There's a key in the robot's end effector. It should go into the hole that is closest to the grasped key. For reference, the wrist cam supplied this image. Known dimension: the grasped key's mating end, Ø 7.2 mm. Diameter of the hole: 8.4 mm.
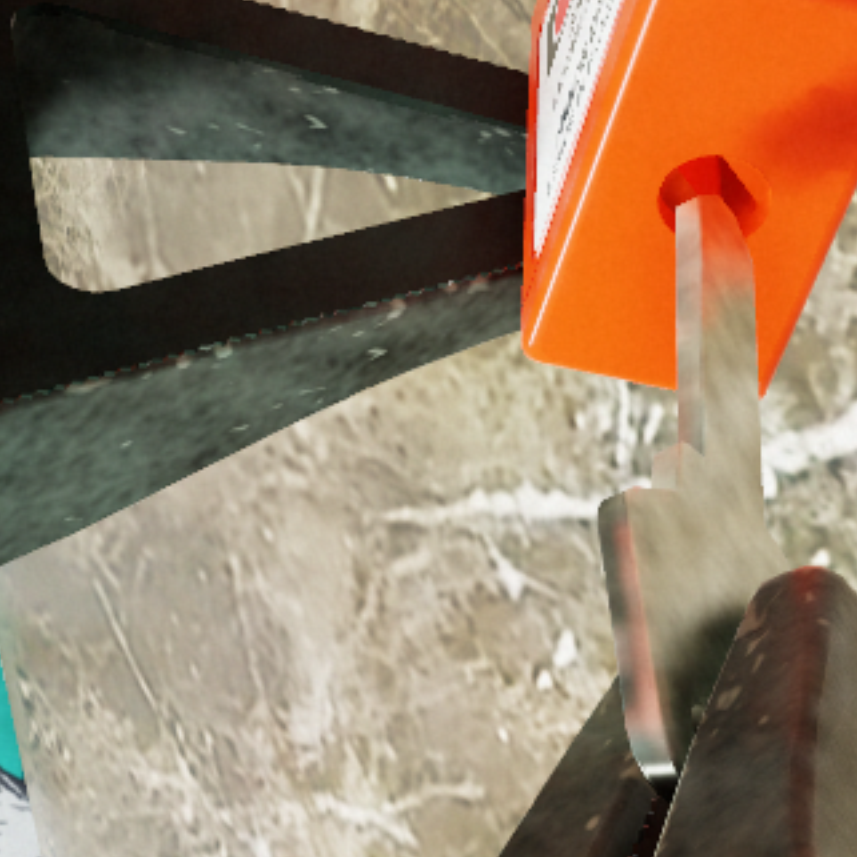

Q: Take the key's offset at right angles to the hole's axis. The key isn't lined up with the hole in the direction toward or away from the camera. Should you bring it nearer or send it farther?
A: Farther
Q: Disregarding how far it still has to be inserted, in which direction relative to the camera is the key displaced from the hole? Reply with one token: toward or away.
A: toward
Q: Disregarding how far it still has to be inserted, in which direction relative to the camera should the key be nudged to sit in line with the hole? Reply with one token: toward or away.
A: away
